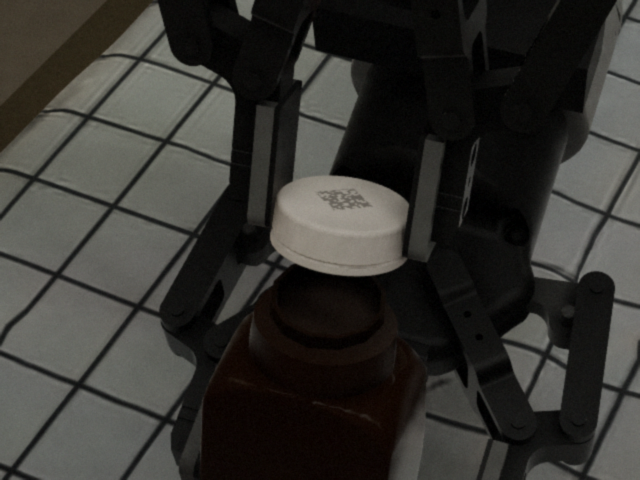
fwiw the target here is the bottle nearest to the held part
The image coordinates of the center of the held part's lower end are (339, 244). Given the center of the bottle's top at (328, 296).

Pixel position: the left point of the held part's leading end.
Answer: (270, 235)
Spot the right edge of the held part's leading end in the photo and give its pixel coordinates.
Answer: (408, 253)
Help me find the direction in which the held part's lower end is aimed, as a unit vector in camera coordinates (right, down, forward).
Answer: [-0.12, 0.90, 0.43]
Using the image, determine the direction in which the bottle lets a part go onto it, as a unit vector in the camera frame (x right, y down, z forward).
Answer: [-0.04, 0.73, 0.68]
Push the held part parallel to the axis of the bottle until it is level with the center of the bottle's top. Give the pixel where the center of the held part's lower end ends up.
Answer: (336, 291)
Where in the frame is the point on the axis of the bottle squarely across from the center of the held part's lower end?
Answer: (331, 249)
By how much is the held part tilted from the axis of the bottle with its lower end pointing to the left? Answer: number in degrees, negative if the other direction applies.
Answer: 4
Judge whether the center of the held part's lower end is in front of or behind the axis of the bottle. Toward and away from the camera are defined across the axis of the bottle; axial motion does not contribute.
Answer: behind
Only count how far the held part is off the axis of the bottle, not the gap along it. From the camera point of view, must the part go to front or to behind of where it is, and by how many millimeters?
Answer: To front, 2.1 mm
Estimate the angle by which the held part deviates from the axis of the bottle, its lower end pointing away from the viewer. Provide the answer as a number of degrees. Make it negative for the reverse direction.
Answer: -17
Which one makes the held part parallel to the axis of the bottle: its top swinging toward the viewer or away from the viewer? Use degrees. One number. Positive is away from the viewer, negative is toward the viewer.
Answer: -17
